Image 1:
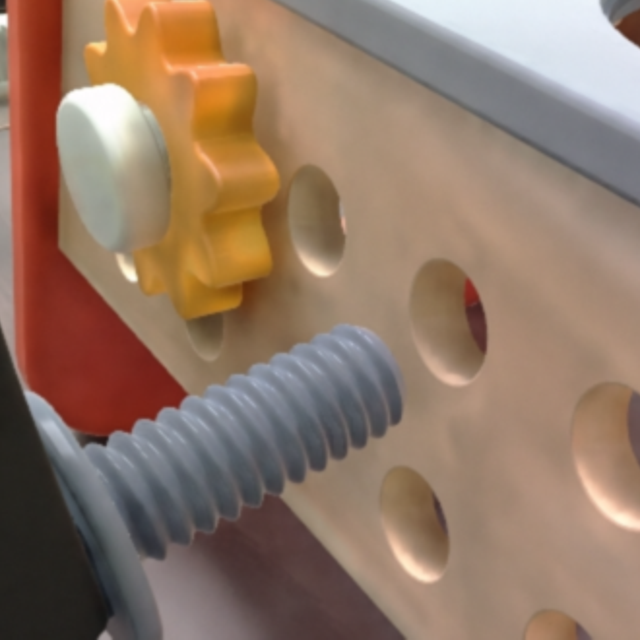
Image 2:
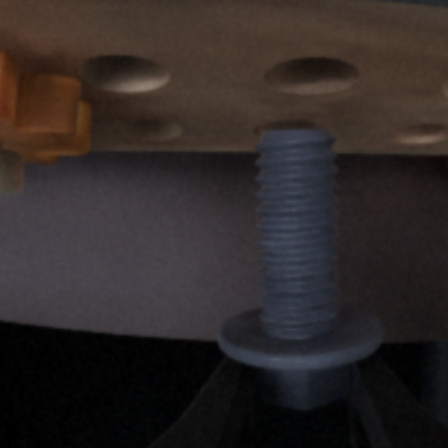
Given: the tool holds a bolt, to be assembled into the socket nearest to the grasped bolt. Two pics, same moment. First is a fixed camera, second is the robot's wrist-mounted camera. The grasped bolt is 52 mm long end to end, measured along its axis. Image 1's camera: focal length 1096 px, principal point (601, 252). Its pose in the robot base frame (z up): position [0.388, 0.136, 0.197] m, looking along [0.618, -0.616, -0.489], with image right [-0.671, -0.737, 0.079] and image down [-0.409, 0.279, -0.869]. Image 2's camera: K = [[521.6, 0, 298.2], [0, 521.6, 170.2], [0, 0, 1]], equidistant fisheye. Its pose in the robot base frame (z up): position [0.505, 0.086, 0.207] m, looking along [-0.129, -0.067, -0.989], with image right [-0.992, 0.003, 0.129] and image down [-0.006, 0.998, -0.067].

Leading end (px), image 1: (380, 370)
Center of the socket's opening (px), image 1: (446, 322)
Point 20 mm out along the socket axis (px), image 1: (314, 351)
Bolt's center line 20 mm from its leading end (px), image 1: (244, 441)
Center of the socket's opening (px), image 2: (312, 77)
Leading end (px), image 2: (298, 130)
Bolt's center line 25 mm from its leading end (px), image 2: (300, 260)
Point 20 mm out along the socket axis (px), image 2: (315, 183)
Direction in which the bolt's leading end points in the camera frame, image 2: [-0.02, -1.00, -0.03]
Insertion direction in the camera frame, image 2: [-0.02, -0.97, 0.22]
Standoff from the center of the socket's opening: 8.4 mm
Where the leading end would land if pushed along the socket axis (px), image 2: (297, 90)
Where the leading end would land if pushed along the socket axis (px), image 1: (432, 357)
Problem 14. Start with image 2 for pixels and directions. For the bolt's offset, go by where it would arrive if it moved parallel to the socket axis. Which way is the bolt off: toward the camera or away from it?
Away from the camera, 6.3 mm.
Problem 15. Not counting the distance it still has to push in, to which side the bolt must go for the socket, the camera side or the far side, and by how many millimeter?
To the camera side, 6.3 mm.
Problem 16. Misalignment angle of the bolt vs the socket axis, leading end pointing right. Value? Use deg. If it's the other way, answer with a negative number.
0
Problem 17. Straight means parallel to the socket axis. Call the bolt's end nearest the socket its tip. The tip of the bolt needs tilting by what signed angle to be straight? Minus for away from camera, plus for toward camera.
-15°
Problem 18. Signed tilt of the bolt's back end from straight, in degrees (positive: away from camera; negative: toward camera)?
+15°
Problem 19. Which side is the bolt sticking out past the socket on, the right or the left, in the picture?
left
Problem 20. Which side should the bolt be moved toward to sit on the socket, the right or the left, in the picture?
right
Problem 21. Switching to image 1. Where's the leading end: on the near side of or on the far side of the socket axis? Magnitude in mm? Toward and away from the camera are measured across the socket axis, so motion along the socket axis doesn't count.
5.4 mm to the far side
